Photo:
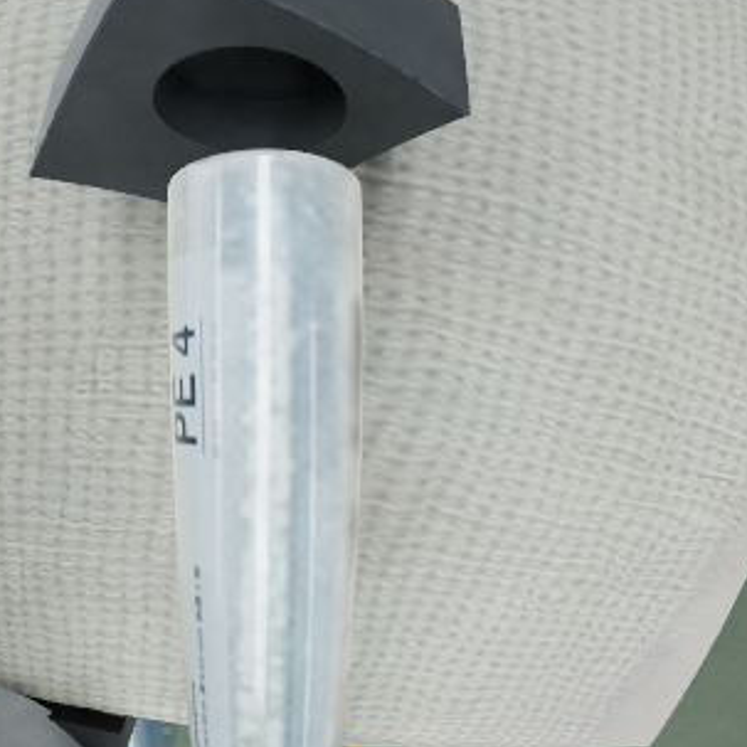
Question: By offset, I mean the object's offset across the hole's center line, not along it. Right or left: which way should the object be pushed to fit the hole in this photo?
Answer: It should be pushed to the left.

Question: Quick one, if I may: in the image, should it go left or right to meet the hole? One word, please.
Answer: left

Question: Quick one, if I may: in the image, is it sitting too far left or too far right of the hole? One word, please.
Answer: right

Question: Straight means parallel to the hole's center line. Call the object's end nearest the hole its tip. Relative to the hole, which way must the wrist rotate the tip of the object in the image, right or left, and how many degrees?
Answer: Right, 6 degrees

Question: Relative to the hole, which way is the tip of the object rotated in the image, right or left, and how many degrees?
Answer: Left, 6 degrees

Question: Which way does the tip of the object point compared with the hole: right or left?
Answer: Left

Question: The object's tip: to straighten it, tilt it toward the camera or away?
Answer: Away, by 9°.
